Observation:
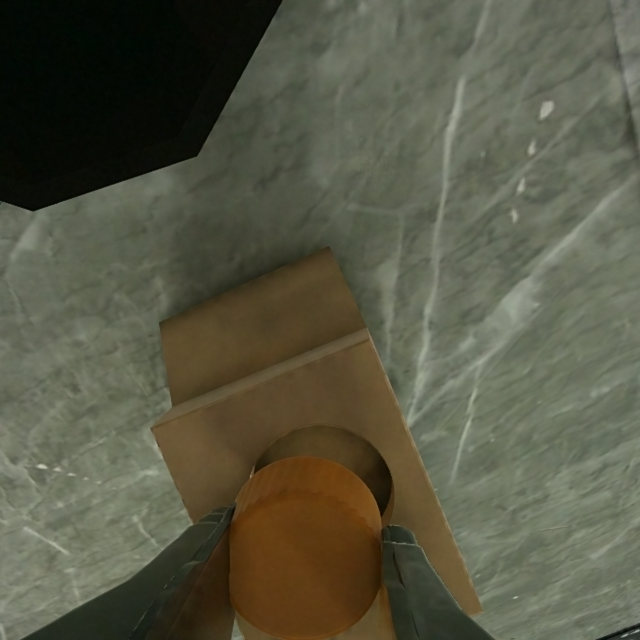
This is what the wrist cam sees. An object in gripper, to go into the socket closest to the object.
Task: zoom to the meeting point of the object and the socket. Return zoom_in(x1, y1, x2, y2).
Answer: zoom_in(170, 300, 510, 640)
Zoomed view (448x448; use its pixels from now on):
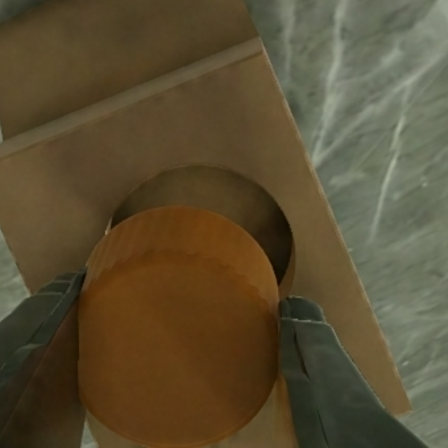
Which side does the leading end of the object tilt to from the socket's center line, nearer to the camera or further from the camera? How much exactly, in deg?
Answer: nearer, 5°
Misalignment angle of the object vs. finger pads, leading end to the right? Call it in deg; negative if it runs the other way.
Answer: -1
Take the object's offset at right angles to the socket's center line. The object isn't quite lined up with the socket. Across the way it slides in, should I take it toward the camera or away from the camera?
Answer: toward
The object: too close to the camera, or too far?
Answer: Too far
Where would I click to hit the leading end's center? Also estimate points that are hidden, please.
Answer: (178, 300)
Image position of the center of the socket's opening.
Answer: (198, 258)
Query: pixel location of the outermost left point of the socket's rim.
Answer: (102, 246)
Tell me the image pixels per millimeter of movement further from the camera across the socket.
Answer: 6.4
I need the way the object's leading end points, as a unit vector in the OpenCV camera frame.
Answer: [0.04, -0.18, 0.98]
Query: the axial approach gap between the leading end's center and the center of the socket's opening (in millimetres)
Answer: 10 mm
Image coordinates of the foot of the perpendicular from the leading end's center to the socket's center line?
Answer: (196, 282)
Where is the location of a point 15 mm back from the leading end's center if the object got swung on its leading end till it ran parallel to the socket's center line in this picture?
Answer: (172, 344)
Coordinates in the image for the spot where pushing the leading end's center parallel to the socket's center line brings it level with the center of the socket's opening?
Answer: (182, 275)
